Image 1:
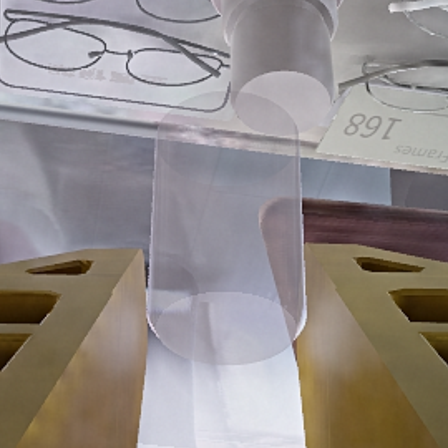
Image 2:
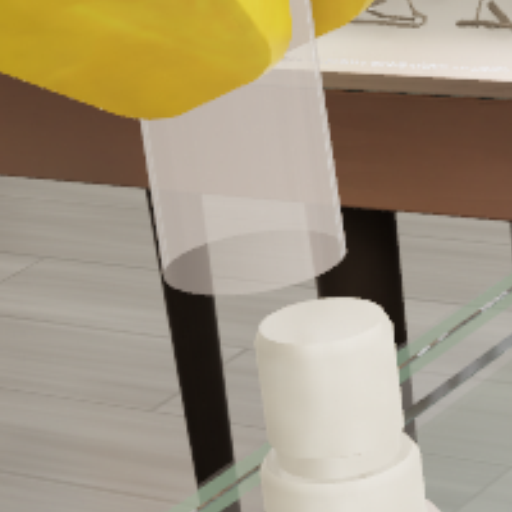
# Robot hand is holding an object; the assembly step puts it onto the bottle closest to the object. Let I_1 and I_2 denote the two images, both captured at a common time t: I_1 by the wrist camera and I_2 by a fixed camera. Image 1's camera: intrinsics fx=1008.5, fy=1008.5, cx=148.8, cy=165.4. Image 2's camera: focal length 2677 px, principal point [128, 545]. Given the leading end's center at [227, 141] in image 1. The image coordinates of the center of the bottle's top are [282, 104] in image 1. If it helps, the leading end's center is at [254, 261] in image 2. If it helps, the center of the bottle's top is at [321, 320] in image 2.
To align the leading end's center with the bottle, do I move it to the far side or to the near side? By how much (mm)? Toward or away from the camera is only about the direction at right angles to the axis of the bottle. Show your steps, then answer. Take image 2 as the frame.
Image 2: leading end at [254, 261], bottle at [321, 320]
Image 1: leading end at [227, 141], bottle at [282, 104]
Let g be the gap along the axis, d the offset away from image 2's camera, and s the offset to the right in image 2
s ≈ -5.3 mm
In image 2 it looks 6.0 mm out along the axis: 0.94 g + 0.35 d = 6.0
In image 1 it looks -6.5 mm across the axis (right is positive): 0.93 d + 0.38 s = -6.5
Solving: g = 8.2 mm, d = -4.8 mm
=> far side, 4.8 mm

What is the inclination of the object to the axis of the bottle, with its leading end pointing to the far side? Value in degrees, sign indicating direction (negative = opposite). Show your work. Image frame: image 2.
Leading end at [254, 261]
10 mm back along its center line: [238, 153]
If it were straight, that would be at [239, 153]
The difference has a component of 0.2 px to the far side
At about 3.37 px/mm, that's 0.2 / 3.37 = 0.1 mm
Its tail end leans asin(0.1 / 10) = 1° that way, so its leading end points to the near side
=> -1
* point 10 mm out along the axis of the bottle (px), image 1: [285, 167]
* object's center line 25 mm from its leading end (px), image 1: [225, 329]
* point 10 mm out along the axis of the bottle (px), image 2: [308, 217]
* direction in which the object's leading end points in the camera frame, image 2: [0.16, 0.90, 0.41]
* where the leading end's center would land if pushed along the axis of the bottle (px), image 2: [266, 347]
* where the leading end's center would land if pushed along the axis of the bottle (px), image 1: [227, 89]
